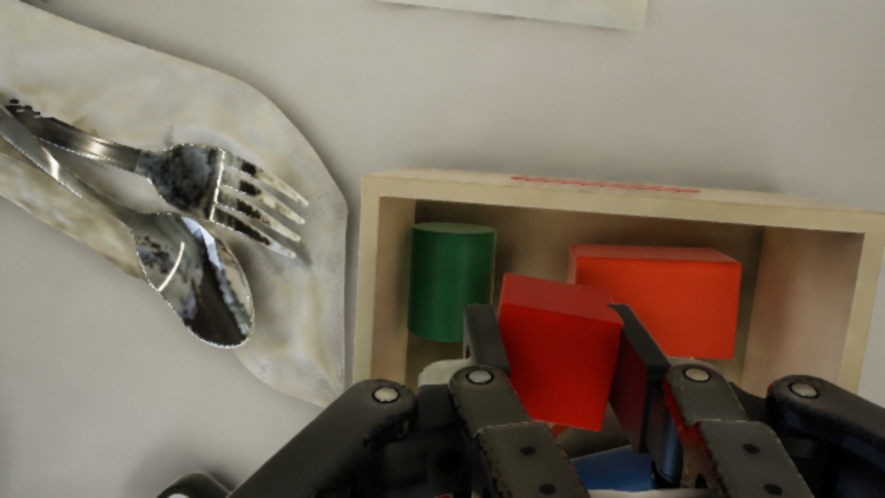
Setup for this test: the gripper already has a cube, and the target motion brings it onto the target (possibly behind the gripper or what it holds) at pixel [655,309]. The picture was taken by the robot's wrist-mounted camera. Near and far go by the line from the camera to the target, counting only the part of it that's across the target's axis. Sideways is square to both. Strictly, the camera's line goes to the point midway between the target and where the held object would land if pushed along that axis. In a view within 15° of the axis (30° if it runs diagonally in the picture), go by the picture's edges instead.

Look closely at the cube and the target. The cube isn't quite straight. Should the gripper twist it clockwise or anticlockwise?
anticlockwise
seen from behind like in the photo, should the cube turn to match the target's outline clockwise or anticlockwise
anticlockwise
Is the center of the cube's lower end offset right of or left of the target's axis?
left
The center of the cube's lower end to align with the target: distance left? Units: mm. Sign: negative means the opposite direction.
-30.3
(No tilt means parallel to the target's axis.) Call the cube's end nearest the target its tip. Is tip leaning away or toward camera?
toward
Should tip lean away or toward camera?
away
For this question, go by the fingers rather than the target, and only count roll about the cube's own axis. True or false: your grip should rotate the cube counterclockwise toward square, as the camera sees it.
True
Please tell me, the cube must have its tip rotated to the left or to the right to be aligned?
To the left.
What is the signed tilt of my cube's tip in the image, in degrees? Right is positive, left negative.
2°
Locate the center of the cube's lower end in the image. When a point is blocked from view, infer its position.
(547, 327)
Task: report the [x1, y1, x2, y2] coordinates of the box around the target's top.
[571, 258, 743, 361]
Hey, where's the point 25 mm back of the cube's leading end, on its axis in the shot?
(551, 363)
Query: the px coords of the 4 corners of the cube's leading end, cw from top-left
(504, 271), (609, 289), (588, 382), (488, 364)
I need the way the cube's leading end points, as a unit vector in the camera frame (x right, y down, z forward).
[0.11, -0.24, 0.97]
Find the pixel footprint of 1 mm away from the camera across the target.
3.3
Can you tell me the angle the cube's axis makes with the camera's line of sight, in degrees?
21°
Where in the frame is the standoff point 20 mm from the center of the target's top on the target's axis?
(671, 328)
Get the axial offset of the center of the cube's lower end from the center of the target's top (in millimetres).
9.7 mm
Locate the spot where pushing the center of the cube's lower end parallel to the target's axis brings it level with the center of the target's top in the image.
(545, 318)
